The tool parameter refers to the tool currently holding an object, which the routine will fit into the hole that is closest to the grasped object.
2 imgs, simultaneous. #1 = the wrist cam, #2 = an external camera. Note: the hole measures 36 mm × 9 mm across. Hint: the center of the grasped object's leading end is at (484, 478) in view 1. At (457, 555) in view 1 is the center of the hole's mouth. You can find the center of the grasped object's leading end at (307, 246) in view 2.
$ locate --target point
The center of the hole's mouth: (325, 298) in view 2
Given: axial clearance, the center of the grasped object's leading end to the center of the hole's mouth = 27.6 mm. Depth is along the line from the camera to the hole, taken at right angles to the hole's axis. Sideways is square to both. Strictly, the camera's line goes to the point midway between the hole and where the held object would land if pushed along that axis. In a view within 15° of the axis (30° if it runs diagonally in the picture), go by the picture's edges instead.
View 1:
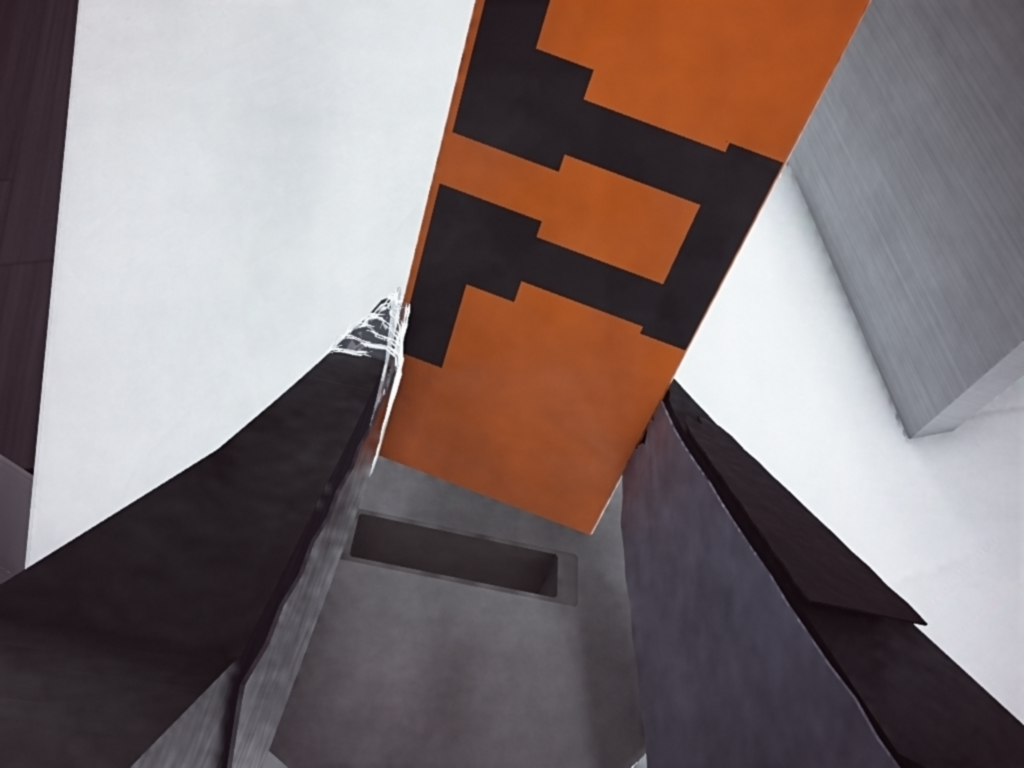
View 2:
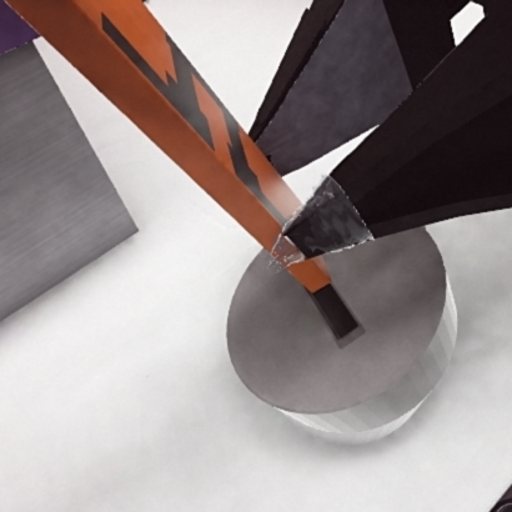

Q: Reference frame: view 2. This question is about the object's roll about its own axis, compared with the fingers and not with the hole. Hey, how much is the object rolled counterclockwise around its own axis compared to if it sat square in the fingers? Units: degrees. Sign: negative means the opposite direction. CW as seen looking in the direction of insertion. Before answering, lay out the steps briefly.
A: Across its leading end, its midline runs from (298, 252) to (317, 240)
Square in the fingers, that would run from (298, 254) to (316, 239)
So it's rolled about 14° clockwise
Final answer: -14

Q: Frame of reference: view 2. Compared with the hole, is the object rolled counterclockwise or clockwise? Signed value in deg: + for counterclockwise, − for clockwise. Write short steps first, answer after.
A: Across its leading end, its midline runs from (298, 252) to (317, 240)
Matched to the hole, that would run from (298, 254) to (316, 239)
So it's rolled about 11° clockwise
Final answer: -11

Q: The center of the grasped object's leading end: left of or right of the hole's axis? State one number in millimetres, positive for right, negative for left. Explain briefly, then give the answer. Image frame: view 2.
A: Leading end at (307, 246), hole at (325, 298)
Gap along the axis ≈ 27.6 mm
Pushed straight in, it lands at (340, 292)
Its miss has a component of 15.3 px right
Scale that way ≈ 2.76 px/mm
Offset = 15.3 / 2.76 = 5.5 mm
Final answer: 5.5

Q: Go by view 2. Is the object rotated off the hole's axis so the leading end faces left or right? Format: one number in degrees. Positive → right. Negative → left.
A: 5
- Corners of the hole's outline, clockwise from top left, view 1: (359, 513), (557, 554), (557, 598), (348, 556)
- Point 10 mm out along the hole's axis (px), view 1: (470, 521)
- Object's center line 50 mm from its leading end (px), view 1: (602, 164)
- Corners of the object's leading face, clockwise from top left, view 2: (285, 216), (303, 204), (332, 282), (312, 294)
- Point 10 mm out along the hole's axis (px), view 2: (314, 284)
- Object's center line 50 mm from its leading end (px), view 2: (188, 113)
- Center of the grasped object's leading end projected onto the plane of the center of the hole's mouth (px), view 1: (445, 581)

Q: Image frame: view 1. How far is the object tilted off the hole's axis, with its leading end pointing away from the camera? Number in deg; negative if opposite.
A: -5

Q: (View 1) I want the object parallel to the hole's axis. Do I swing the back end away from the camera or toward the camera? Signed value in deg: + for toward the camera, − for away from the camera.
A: 5
